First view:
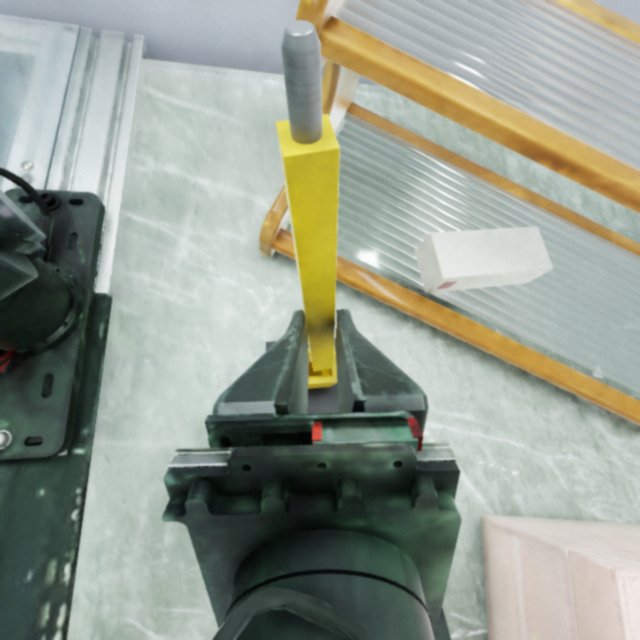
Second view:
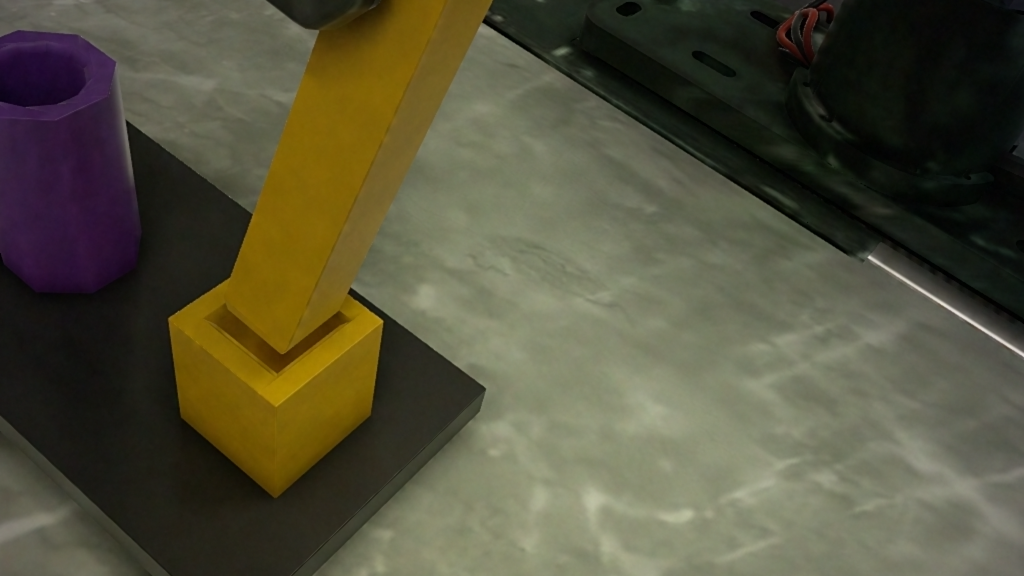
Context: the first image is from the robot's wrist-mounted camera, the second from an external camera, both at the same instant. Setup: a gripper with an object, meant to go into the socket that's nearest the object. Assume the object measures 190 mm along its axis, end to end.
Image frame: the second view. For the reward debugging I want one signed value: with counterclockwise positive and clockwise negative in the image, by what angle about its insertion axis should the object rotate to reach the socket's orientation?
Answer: -5°

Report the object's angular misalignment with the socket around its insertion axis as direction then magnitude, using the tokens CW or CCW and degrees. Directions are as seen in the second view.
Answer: CCW 5

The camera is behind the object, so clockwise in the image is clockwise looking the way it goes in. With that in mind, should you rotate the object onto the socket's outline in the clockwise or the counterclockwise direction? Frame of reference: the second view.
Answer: Rotate it in the clockwise direction.

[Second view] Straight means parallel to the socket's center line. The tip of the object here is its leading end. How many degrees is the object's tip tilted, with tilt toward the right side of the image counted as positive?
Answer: -15°

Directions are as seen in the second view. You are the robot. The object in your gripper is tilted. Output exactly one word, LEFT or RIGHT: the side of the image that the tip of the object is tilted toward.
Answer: LEFT

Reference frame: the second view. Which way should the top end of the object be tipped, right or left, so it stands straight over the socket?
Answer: It should be tipped left.

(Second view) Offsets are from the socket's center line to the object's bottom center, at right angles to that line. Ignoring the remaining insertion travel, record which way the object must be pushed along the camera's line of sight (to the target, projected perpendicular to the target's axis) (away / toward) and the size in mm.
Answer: Away, 2.2 mm

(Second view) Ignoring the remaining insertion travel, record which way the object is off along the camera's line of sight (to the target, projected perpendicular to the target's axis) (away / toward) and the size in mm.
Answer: Toward, 2.2 mm

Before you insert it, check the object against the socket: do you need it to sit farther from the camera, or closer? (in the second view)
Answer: Farther

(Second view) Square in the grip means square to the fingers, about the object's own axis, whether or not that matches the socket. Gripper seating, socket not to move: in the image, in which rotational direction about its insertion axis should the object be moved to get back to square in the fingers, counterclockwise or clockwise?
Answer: Clockwise

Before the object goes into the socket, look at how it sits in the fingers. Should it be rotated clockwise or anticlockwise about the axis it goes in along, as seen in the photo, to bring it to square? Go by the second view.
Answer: It should be rotated clockwise.

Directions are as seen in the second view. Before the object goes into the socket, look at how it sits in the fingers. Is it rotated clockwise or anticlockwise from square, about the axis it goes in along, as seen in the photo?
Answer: It's rotated anticlockwise from square.
